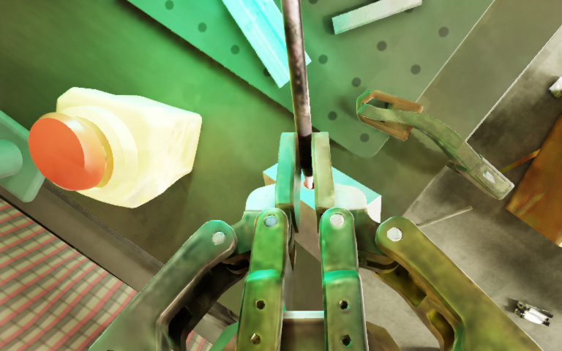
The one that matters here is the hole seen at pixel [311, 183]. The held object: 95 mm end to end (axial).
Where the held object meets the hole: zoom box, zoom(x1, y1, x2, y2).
zoom(250, 120, 360, 230)
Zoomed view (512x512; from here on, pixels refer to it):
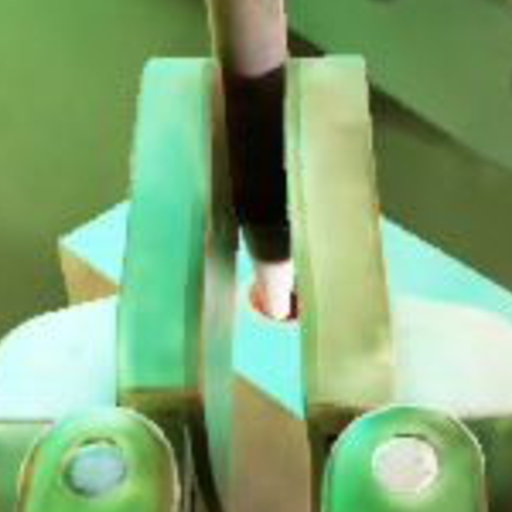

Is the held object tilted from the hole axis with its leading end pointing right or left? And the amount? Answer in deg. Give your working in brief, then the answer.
Leading end at [276, 312]
30 mm back along its center line: [251, 66]
If it were straight, that would be at [247, 68]
The difference has a component of 3.7 px right
At about 10.99 px/mm, that's 3.7 / 10.99 = 0.3 mm
Its rear end leans asin(0.3 / 30) = 1° that way, so its leading end points left
Answer: 1 deg left

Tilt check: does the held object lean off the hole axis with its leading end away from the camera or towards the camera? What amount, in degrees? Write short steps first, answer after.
Leading end at [276, 312]
30 mm back along its center line: [251, 66]
If it were straight, that would be at [247, 68]
The difference has a component of 2.1 px away from the camera
At about 6.01 px/mm, that's 2.1 / 6.01 = 0.3 mm
Its rear end leans asin(0.3 / 30) = 1° that way, so its leading end points towards the camera
Answer: 1 deg towards

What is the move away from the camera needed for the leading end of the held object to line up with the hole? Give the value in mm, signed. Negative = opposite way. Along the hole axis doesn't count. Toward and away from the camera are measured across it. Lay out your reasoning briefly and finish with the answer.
Leading end at [276, 312], hole at [284, 296]
Gap along the axis ≈ 6.8 mm
Pushed straight in, it lands at [282, 360]
Its miss has a component of 62.8 px towards the camera
Scale that way ≈ 6.23 px/mm
Offset = 62.8 / 6.23 = 10.1 mm
Answer: 10.1
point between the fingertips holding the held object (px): [260, 128]
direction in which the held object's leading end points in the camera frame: [0.13, 0.77, 0.62]
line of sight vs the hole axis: 49 deg
